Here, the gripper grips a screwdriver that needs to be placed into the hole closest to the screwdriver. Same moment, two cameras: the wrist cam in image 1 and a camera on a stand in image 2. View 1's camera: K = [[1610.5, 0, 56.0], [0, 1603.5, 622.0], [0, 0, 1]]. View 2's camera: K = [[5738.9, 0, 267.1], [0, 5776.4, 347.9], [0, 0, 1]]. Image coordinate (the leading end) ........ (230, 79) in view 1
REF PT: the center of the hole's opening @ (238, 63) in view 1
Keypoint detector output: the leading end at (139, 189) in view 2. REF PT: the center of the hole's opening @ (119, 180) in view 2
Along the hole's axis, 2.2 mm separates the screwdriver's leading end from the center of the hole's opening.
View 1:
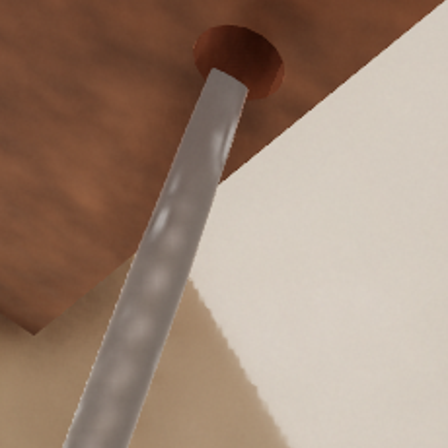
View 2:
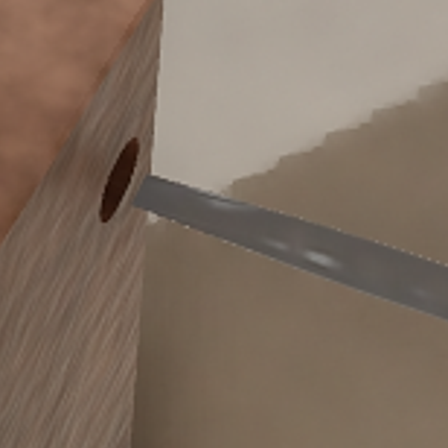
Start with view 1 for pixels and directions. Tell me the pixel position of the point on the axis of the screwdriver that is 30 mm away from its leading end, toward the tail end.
(135, 335)
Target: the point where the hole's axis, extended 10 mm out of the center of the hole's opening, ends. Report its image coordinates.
(204, 140)
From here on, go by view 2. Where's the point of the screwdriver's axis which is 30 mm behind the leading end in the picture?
(429, 287)
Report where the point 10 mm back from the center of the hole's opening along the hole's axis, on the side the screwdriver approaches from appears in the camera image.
(213, 217)
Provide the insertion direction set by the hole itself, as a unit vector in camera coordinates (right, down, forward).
[-0.91, -0.36, 0.20]
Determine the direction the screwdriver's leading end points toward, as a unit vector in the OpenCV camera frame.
[-0.93, -0.32, 0.18]
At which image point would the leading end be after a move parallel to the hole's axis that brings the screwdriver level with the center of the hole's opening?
(118, 181)
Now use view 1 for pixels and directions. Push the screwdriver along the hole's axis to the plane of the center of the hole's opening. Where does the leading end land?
(237, 62)
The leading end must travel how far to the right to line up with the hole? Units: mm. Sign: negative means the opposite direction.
0.1
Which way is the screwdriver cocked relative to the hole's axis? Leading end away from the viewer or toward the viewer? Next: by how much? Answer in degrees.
0°
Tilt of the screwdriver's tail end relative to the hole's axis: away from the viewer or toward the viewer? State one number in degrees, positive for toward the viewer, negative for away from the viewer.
0
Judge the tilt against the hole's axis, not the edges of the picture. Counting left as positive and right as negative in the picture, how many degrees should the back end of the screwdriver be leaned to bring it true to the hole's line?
3°
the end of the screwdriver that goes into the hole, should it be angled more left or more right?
right
